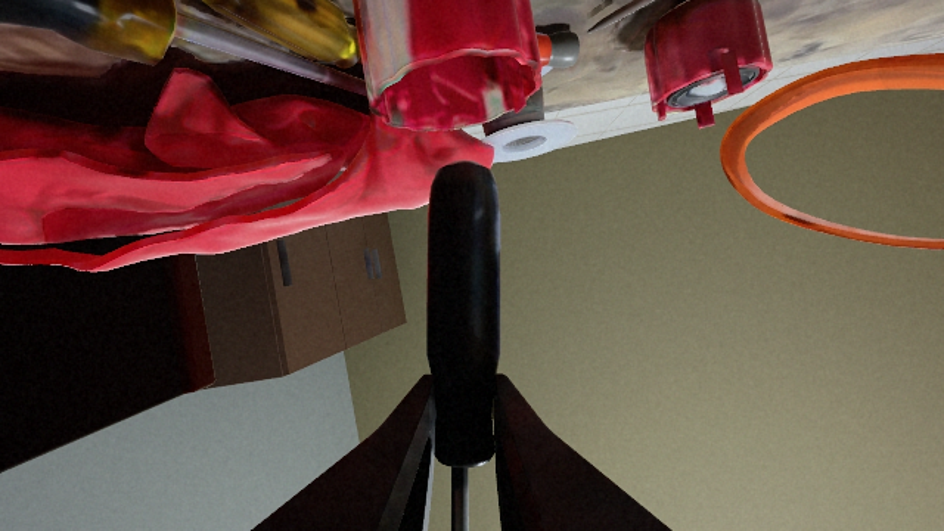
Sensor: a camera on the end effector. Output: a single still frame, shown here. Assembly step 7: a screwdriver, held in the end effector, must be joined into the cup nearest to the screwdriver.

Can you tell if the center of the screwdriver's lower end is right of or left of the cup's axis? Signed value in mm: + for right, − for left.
-2
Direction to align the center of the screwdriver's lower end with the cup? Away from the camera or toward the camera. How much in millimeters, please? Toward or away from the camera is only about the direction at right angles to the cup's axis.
0 mm
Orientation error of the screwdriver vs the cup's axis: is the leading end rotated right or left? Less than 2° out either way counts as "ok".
Right
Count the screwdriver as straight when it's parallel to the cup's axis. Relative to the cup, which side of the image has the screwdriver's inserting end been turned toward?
Right
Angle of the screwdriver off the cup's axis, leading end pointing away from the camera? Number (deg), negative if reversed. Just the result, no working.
+6
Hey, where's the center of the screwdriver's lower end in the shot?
(464, 165)
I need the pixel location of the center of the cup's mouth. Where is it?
(458, 98)
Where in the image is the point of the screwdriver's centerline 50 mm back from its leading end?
(464, 340)
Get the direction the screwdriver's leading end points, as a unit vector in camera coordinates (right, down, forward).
[0.00, -0.99, 0.12]
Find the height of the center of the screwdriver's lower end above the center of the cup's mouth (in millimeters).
20 mm
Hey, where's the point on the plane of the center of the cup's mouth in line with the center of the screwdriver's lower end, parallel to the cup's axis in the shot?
(451, 99)
